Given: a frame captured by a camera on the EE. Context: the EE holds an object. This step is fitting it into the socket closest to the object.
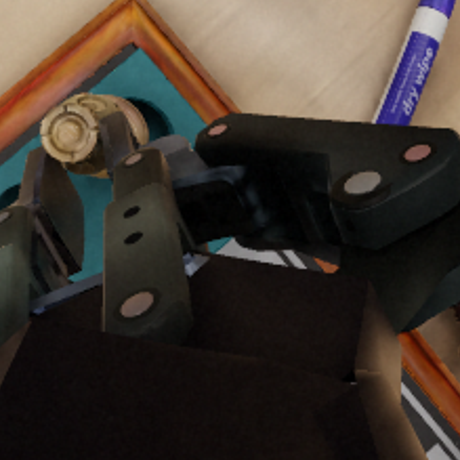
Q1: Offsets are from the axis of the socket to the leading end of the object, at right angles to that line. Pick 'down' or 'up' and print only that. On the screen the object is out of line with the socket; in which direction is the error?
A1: up

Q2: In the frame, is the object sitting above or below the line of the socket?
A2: Above

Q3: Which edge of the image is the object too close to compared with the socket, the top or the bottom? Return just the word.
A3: top

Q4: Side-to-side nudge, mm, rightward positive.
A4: 9 mm

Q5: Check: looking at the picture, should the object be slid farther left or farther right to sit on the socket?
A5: Farther right

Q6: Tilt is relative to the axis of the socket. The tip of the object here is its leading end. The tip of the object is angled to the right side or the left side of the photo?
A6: It is angled to the right side.

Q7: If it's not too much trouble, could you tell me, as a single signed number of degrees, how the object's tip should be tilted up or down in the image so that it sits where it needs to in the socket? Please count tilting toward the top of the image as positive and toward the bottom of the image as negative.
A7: +2°

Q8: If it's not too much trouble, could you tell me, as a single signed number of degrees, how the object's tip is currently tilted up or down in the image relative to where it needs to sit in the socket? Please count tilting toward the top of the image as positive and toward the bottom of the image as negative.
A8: -2°
